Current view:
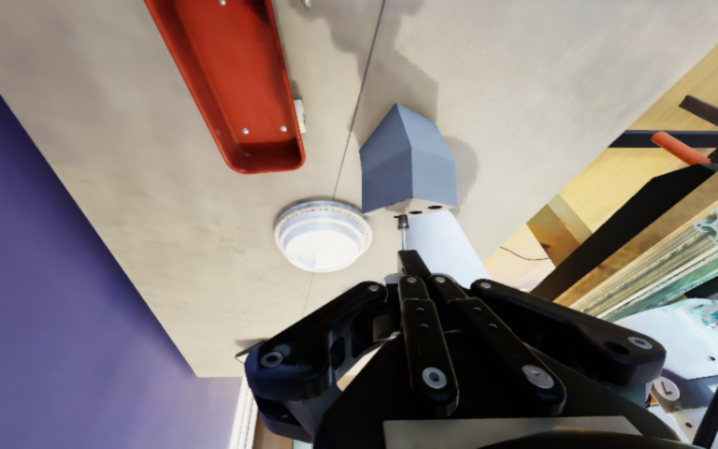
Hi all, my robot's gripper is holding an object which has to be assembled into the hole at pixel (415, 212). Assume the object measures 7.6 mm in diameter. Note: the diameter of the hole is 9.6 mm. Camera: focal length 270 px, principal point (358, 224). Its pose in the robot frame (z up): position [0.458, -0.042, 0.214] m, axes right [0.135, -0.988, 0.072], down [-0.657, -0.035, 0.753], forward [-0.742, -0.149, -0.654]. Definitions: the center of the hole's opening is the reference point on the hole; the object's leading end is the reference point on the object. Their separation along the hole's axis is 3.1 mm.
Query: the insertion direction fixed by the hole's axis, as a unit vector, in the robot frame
[0.51, 0.00, -0.86]
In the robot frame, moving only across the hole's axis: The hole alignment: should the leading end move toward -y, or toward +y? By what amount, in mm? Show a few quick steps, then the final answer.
Move to the right ≈ 8.6 mm, along [0.29, -0.94, 0.17]
Move away from the viewer ≈ 3.7 mm, along [-0.81, -0.33, -0.48]
y: 8.6 × -0.94 + 3.7 × -0.33 = -9.3 mm
Answer: -y, 9.3 mm
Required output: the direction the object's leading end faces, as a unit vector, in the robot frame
[0.36, -0.02, -0.93]
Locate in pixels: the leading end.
(402, 216)
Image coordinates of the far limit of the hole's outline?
(415, 214)
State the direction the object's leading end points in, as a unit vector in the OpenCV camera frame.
[0.00, -0.94, 0.34]
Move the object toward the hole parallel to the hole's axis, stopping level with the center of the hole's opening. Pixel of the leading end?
(402, 211)
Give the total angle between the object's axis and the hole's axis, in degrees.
10°
